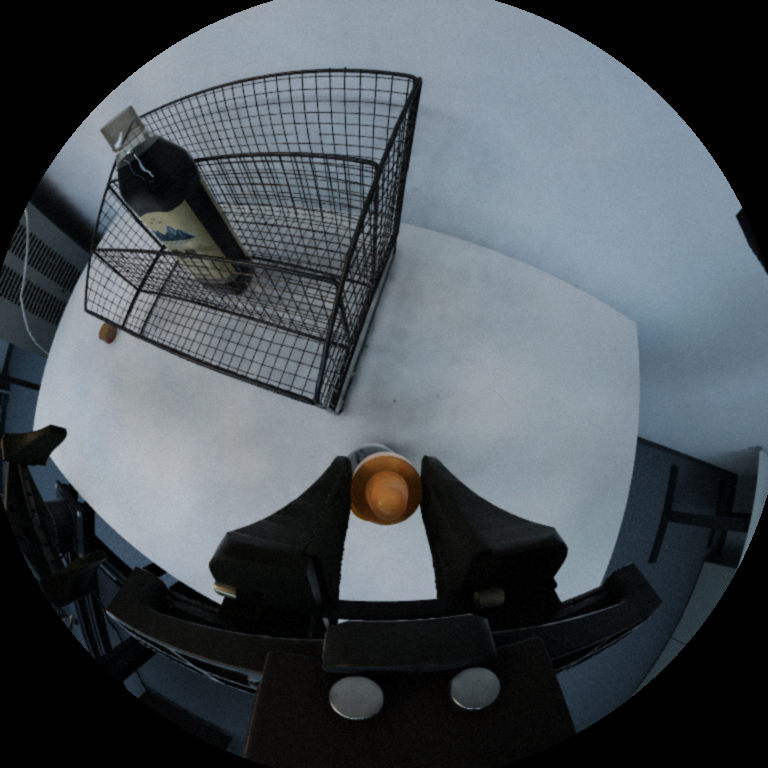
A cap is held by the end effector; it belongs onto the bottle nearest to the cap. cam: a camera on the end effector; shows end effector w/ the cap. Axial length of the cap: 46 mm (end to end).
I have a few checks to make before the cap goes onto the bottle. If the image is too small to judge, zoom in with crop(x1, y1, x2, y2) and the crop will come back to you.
crop(300, 390, 460, 550)
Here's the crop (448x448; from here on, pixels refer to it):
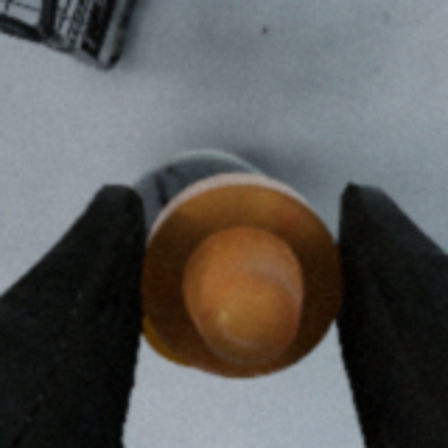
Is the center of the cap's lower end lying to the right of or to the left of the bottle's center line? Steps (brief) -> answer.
Leading end at [238, 264], bottle at [200, 306]
Gap along the axis ≈ 15.8 mm
Pushed straight on, it lands at [235, 250]
Its miss has a component of 35.5 px to the right
Scale that way ≈ 5.29 px/mm
Offset = 35.5 / 5.29 = 6.7 mm
So: right
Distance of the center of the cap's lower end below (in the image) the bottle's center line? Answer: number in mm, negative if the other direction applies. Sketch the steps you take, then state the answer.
Leading end at [238, 264], bottle at [200, 306]
Gap along the axis ≈ 15.8 mm
Pushed straight on, it lands at [235, 250]
Its miss has a component of 56.0 px toward the top of the picture
Scale that way ≈ 5.08 px/mm
Offset = 56.0 / 5.08 = 11.0 mm
So: -11.0
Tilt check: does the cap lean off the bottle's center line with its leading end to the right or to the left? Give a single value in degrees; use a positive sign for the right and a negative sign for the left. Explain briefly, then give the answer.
Leading end at [238, 264]
30 mm back along its center line: [245, 298]
If it were straight, that would be at [247, 300]
The difference has a component of 2.2 px to the left
At about 7.66 px/mm, that's 2.2 / 7.66 = 0.3 mm
Its back end leans asin(0.3 / 30) = 1° that way, so its leading end points to the right
So: +1
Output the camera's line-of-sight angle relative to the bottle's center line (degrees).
13 degrees
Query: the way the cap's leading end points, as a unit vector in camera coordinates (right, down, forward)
[-0.02, 0.21, 0.98]
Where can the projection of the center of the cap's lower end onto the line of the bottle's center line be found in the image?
[199, 326]
